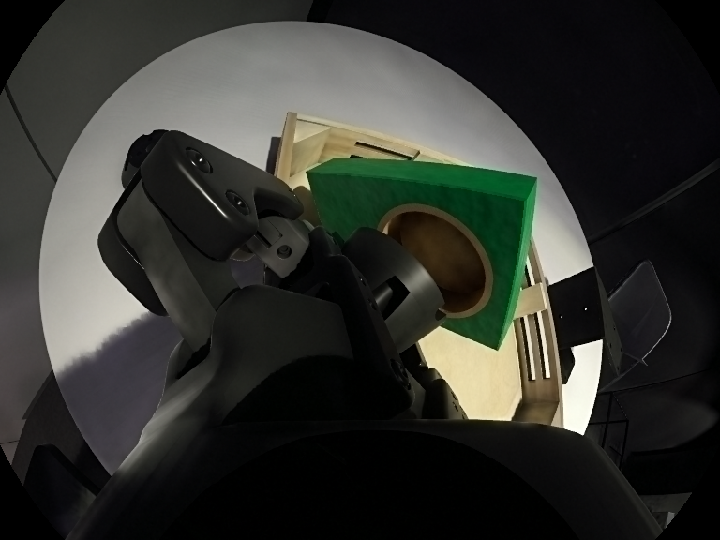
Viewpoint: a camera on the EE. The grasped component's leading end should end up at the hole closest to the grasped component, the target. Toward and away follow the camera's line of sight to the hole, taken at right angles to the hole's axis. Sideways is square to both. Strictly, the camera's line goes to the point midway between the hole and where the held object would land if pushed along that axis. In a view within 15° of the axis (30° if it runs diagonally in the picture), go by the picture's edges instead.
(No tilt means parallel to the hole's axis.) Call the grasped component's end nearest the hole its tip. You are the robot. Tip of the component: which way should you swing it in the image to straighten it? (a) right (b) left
b
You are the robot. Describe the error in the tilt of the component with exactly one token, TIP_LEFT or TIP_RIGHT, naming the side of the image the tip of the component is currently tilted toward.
TIP_RIGHT
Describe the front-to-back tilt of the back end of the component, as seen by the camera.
Leaning away from the camera
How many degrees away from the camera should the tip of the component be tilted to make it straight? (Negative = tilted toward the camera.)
14°
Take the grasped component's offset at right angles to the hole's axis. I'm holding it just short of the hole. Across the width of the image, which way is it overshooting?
To the left.
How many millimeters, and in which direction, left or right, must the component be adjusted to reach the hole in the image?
8 mm, right
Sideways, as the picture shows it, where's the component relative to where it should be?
Too far left
